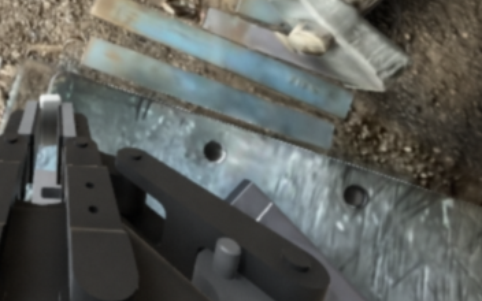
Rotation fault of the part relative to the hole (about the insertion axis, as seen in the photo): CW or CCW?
CCW

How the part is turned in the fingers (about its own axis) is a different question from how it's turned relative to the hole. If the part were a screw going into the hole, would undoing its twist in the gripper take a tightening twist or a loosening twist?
It would take a tightening twist of 13 degrees.

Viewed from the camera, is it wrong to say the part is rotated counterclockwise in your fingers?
No

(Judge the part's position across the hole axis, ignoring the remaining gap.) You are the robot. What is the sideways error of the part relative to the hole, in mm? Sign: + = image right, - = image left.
-3 mm

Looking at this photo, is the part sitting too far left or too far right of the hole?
It's sitting too far left.

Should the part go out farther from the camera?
No

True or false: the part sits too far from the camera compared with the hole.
True
